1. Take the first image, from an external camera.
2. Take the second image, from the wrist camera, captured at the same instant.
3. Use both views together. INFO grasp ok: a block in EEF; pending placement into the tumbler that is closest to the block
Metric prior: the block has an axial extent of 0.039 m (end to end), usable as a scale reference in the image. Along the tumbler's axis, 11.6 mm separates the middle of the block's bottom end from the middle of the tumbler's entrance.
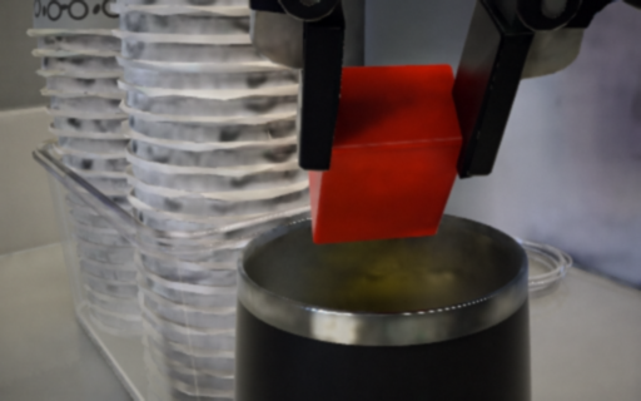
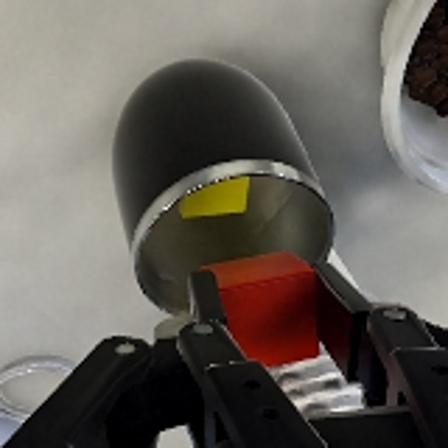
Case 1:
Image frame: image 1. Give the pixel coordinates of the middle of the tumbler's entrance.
(379, 252)
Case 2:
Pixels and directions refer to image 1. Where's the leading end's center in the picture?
(369, 203)
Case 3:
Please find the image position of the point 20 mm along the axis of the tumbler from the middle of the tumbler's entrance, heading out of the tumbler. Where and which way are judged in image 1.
(379, 183)
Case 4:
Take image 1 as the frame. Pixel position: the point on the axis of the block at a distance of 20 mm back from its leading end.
(380, 150)
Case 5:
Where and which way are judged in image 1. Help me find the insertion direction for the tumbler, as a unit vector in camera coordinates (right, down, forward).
[0.03, 0.96, 0.29]
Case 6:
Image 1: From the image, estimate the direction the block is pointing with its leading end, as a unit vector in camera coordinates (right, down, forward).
[-0.09, 0.71, 0.70]
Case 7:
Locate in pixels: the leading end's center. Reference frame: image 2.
(244, 293)
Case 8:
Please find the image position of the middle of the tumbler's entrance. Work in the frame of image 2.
(235, 256)
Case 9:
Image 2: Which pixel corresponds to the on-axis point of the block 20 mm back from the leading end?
(255, 312)
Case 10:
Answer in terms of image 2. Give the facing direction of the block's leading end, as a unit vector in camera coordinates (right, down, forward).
[-0.04, -0.25, 0.97]
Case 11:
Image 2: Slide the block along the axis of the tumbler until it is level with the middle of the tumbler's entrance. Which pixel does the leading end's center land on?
(237, 272)
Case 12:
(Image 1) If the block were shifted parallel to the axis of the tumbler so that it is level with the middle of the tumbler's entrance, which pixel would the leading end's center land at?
(369, 241)
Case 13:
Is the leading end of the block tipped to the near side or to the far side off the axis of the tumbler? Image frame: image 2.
far side
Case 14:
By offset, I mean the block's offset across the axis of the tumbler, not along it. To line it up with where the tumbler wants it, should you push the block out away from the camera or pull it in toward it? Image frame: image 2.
Pull in
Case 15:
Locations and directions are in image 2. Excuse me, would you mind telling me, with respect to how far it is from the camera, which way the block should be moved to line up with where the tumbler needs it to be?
Nearer the camera
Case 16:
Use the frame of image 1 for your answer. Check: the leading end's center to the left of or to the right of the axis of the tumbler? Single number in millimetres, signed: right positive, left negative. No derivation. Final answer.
-2.7
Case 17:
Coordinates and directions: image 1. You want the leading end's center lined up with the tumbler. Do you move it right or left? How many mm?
right, 2.7 mm
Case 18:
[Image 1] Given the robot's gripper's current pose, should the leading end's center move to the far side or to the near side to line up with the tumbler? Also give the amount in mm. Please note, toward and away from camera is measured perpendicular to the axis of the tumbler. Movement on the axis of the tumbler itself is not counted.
near side, 8.6 mm
